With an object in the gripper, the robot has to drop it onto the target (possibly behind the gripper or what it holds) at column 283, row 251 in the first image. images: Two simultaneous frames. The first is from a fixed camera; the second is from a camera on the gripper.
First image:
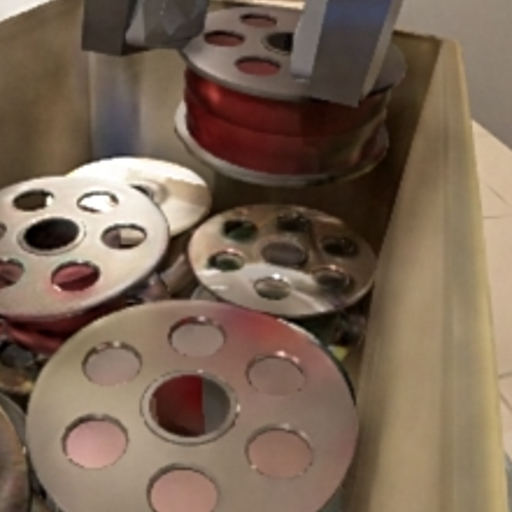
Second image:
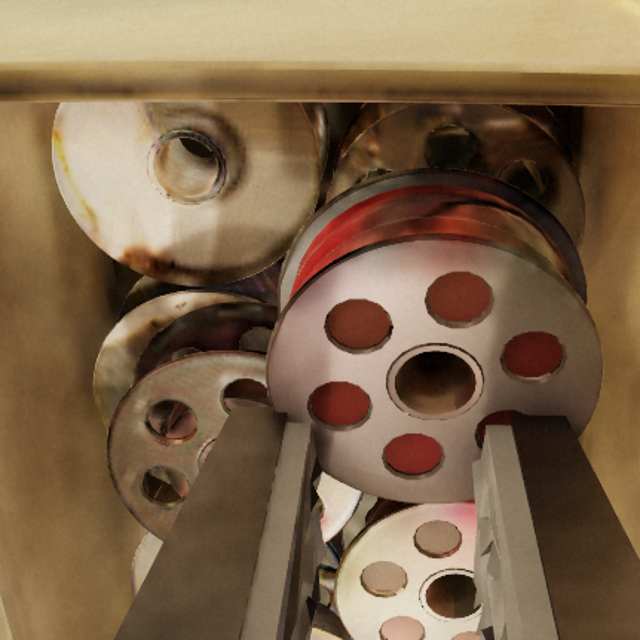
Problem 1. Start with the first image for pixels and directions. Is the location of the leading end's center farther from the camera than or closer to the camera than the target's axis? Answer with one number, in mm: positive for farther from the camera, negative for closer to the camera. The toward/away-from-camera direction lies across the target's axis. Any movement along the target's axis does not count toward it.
1
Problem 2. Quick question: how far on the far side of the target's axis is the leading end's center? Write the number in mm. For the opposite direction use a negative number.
1
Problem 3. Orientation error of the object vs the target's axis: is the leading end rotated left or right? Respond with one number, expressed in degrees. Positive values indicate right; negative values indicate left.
0
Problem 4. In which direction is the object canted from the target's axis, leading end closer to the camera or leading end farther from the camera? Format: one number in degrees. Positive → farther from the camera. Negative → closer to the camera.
6
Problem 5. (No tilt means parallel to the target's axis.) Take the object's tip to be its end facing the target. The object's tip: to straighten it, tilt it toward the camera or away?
Toward, by 6°.
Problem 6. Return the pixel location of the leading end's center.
(281, 126)
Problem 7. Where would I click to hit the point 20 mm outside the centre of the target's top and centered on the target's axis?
(298, 113)
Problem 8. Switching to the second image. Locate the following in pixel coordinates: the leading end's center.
(432, 303)
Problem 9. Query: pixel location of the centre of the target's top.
(454, 226)
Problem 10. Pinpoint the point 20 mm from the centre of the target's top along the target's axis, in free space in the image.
(456, 324)
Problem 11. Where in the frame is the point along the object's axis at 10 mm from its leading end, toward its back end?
(435, 374)
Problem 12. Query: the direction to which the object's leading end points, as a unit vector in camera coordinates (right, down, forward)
[-0.03, -0.60, 0.80]
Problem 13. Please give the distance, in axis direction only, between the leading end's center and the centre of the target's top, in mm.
18 mm
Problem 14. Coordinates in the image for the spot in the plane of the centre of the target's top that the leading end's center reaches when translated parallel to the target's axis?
(434, 220)
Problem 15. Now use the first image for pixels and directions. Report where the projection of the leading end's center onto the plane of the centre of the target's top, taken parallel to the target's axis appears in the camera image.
(270, 245)
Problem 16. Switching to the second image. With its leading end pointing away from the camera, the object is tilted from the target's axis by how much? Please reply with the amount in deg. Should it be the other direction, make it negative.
-6
